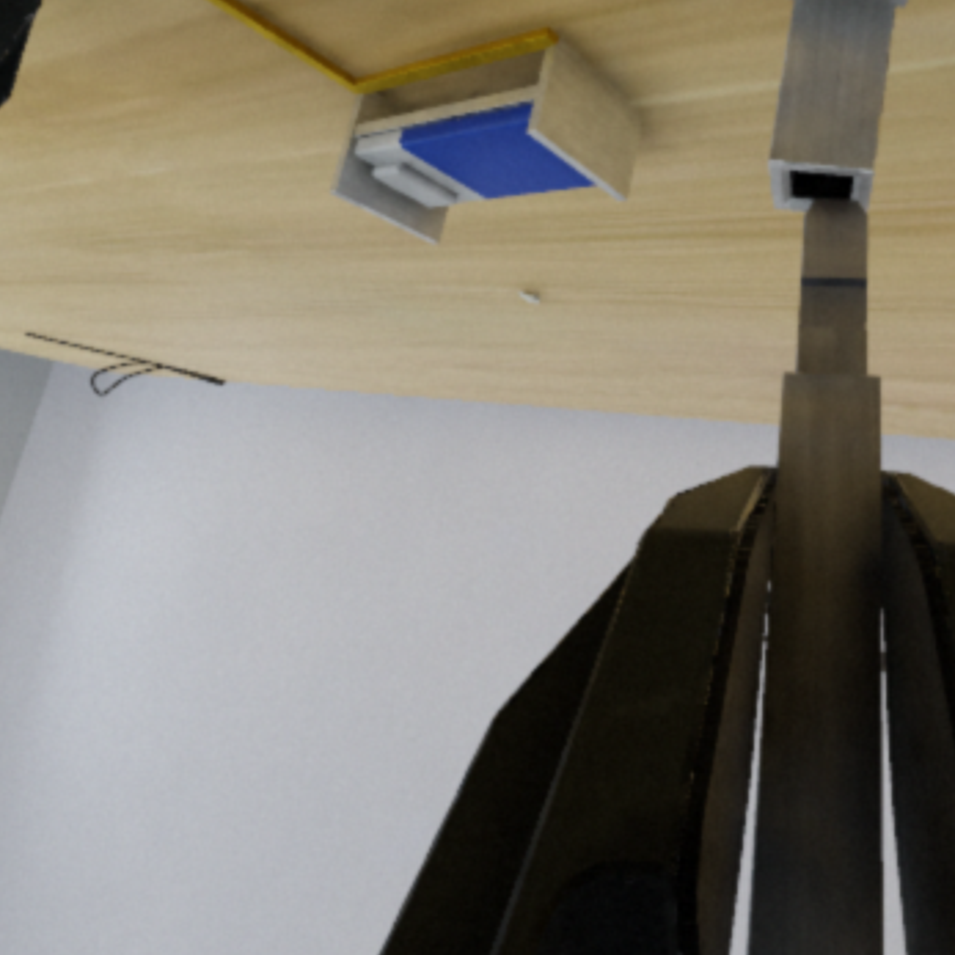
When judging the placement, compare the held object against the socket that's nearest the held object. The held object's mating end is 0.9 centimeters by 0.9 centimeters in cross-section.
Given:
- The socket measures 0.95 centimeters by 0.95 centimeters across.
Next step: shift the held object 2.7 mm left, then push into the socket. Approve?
No. Tilt the held object's back end 5° left and 15° away from the camera, pivoting on its leading end. Then make that move, and slide it straight in.
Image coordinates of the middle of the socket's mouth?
(820, 192)
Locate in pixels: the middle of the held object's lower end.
(835, 212)
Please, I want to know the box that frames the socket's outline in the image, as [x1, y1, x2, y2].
[785, 171, 856, 210]
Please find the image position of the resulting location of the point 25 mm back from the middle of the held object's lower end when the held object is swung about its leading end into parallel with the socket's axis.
(812, 375)
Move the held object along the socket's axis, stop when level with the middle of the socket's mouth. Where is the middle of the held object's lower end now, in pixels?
(837, 194)
